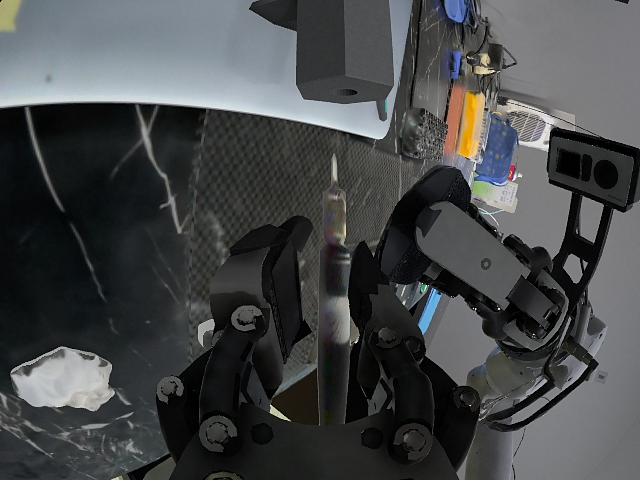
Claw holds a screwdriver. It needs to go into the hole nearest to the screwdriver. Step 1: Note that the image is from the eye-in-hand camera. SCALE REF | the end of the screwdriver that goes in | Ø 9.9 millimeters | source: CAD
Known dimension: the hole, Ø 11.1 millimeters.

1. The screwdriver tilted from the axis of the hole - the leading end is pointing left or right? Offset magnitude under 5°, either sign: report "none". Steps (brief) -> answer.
Leading end at (334, 152)
50 mm back along its center line: (334, 265)
If it were straight, that would be at (333, 260)
The difference has a component of 1.6 px right
At about 2.23 px/mm, that's 1.6 / 2.23 = 0.7 mm
Its back end leans asin(0.7 / 50) = 1° that way, so its leading end points left
Answer: none

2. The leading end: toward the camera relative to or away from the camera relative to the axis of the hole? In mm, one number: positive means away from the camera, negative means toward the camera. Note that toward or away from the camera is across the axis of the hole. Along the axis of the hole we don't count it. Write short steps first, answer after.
Leading end at (334, 152), hole at (344, 92)
Gap along the axis ≈ 26.9 mm
Pushed straight in, it lands at (333, 95)
Its miss has a component of 2.8 px away from the camera
Scale that way ≈ 0.59 px/mm
Offset = 2.8 / 0.59 = 4.7 mm
Answer: +4.7

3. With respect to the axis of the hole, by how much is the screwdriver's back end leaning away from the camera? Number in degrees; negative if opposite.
-17

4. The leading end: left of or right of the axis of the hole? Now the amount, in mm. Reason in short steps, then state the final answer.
Leading end at (334, 152), hole at (344, 92)
Gap along the axis ≈ 26.9 mm
Pushed straight in, it lands at (333, 95)
Its miss has a component of 11.0 px left
Scale that way ≈ 2.25 px/mm
Offset = 11.0 / 2.25 = 4.9 mm
Answer: left, 4.9 mm
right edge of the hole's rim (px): (357, 92)
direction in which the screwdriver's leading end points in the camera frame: [0.00, -1.00, 0.07]
